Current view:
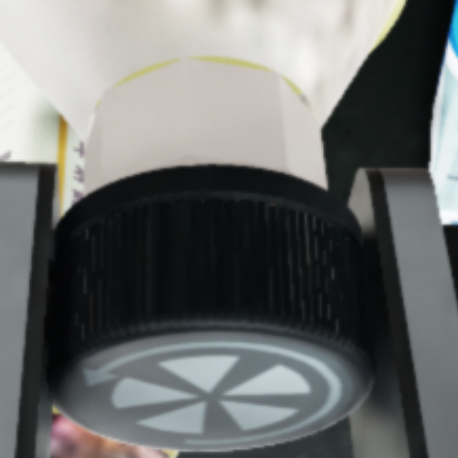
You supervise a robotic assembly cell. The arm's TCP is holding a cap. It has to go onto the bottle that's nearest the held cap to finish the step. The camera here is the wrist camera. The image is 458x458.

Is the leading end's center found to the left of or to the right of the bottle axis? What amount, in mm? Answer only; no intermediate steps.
Right, 0.1 mm

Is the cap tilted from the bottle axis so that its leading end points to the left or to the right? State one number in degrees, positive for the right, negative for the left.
0.7

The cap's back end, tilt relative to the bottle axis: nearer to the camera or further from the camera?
Further

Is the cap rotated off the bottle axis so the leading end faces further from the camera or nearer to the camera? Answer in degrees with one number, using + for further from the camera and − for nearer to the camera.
-4.2

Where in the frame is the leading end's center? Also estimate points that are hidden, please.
(208, 247)

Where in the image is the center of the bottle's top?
(206, 230)

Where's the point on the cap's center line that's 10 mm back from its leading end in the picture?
(209, 337)

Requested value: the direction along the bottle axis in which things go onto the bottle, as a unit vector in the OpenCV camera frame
[-0.05, -0.76, 0.64]

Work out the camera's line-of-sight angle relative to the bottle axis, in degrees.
55.8°

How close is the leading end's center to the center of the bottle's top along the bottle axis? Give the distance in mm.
2.0 mm

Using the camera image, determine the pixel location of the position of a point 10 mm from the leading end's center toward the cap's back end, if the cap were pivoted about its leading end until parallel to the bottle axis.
(210, 333)

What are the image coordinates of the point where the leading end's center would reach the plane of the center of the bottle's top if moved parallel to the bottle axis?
(207, 231)

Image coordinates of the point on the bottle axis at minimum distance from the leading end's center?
(206, 247)
